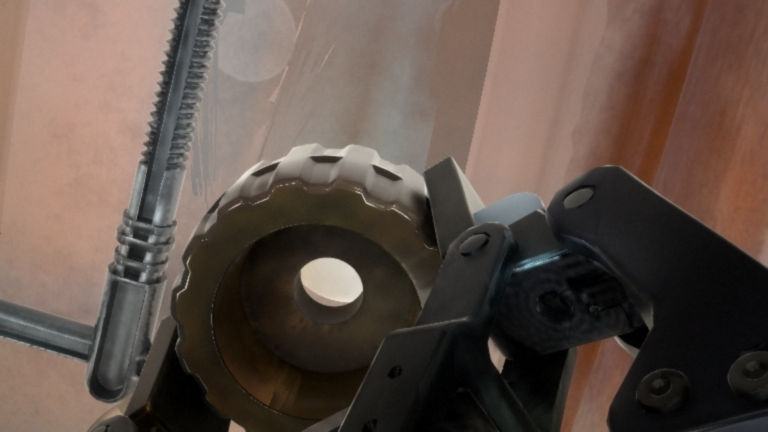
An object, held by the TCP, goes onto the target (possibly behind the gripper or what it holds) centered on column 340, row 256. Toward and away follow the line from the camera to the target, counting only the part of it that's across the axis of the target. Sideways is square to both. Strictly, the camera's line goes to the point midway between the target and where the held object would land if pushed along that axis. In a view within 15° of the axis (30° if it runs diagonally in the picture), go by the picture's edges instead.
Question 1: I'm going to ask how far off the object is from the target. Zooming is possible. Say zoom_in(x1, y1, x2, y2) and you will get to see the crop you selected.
zoom_in(170, 32, 570, 432)
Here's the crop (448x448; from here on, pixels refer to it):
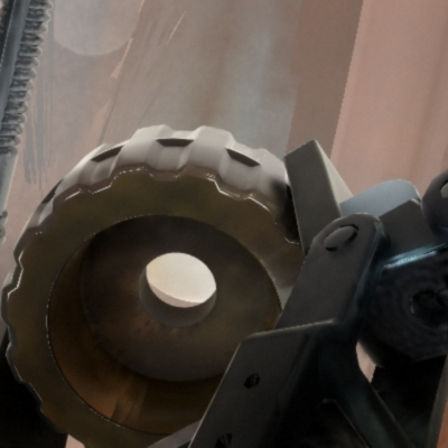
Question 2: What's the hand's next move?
Tilt the object's tail end 5° away from the camera, pivoting on its leading end. Move the object 2.5 mm towards the camera. Then push it straight on.
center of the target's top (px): (191, 250)
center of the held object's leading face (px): (183, 270)
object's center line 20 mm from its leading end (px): (172, 305)
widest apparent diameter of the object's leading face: 298 px
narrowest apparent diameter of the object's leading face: 281 px
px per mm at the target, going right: 4.8
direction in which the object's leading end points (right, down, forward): [0.05, -0.25, 0.97]
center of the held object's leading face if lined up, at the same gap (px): (187, 260)
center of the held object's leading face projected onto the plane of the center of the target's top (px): (187, 261)
